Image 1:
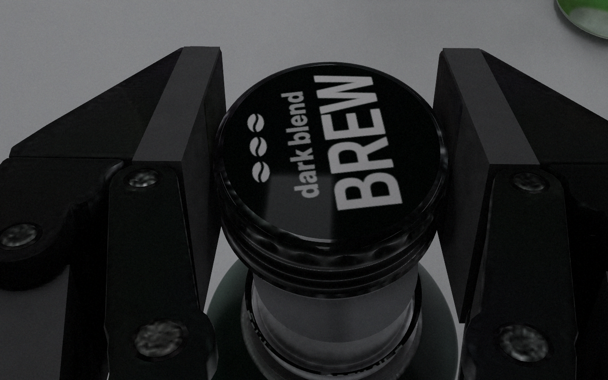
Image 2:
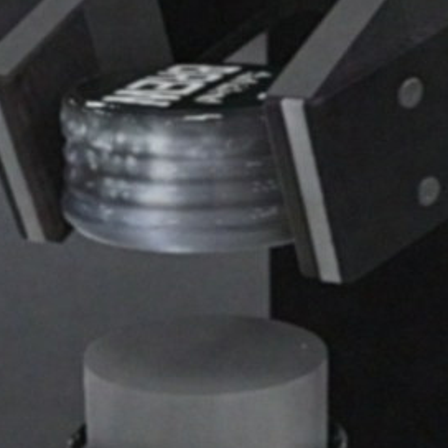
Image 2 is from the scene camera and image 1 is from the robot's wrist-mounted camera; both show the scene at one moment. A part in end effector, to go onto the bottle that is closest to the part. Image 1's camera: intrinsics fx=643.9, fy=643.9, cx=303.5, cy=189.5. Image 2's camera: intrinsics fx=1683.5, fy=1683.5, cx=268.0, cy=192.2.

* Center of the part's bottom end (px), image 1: (328, 204)
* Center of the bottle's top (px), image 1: (334, 262)
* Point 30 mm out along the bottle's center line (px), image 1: (339, 181)
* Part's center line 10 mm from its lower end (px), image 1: (329, 172)
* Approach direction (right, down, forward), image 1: [0.02, 0.54, 0.84]
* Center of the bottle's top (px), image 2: (205, 352)
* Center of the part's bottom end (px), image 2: (206, 215)
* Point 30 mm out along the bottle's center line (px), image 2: (200, 139)
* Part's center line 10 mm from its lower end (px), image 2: (205, 143)
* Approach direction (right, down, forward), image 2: [0.01, 0.97, 0.24]
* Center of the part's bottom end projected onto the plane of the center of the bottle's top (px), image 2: (209, 357)
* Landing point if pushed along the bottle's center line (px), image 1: (326, 254)
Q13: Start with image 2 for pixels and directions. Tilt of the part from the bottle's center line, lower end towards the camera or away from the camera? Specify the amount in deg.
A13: 1° away
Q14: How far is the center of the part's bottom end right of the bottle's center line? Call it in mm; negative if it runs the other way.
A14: 0.6
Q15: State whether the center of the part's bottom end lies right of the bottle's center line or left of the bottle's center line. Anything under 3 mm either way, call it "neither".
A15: neither
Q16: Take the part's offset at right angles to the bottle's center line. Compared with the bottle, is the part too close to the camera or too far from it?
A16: Too close
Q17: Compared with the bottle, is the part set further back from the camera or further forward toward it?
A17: Further forward
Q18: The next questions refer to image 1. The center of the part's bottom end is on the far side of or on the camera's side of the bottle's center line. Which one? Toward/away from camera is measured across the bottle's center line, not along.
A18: Far side
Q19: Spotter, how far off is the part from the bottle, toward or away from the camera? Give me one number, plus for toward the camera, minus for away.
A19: -1.6 mm
